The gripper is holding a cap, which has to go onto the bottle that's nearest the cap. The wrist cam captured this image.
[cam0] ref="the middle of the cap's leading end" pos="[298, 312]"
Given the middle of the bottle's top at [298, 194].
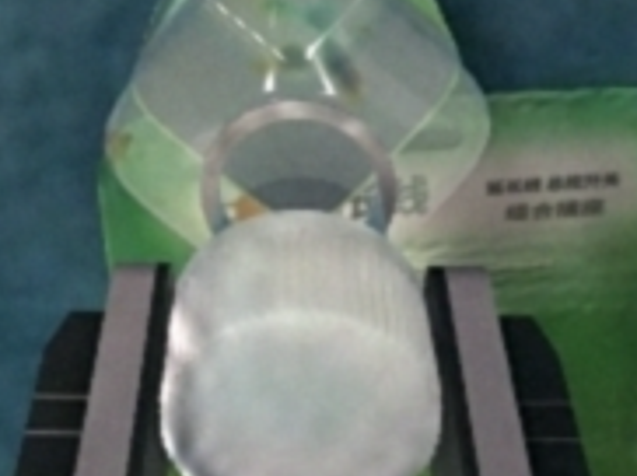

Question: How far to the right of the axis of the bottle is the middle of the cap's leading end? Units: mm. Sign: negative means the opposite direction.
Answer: 0
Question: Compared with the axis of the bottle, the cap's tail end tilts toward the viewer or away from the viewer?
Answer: away
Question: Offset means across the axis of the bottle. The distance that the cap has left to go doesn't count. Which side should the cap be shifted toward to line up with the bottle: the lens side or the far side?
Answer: the far side
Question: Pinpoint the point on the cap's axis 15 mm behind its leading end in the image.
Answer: [300, 410]
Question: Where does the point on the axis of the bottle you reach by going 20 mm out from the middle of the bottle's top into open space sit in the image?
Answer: [300, 262]
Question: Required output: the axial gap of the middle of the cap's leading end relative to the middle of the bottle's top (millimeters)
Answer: 37 mm
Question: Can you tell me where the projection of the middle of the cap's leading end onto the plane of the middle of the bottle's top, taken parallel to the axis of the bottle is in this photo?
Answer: [295, 175]
